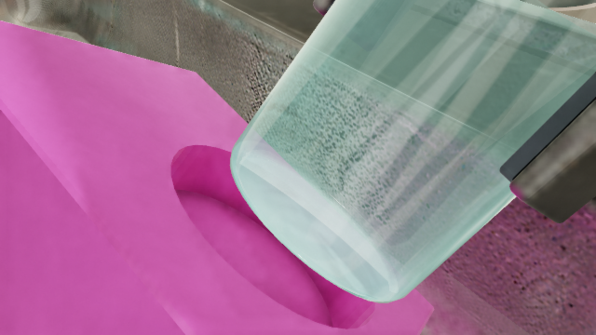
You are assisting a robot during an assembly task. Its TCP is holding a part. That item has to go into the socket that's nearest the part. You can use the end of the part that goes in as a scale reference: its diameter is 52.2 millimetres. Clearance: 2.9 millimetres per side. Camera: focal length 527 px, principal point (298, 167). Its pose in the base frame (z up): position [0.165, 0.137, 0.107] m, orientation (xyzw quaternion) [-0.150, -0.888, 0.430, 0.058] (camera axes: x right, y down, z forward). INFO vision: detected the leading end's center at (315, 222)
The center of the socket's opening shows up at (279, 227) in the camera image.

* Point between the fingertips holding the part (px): (423, 98)
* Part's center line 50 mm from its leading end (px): (468, 48)
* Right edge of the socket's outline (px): (374, 311)
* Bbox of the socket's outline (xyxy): [170, 145, 374, 328]
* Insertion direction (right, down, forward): [-0.62, 0.74, 0.27]
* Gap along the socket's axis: 6.6 mm
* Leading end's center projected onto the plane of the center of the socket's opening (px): (297, 242)

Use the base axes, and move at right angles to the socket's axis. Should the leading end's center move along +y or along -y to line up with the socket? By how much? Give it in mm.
-y, 3.2 mm

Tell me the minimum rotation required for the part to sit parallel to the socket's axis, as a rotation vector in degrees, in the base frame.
[0, 1, 0]

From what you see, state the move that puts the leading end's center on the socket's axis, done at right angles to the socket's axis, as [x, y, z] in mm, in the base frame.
[3.4, -3.2, 3.0]

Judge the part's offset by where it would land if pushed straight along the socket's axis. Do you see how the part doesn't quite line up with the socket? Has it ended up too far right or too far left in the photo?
It's ended up too far right.

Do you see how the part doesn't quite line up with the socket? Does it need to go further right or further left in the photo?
It needs to go further left.

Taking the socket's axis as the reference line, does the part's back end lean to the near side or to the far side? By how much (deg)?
Far side, 1°
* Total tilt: 1°
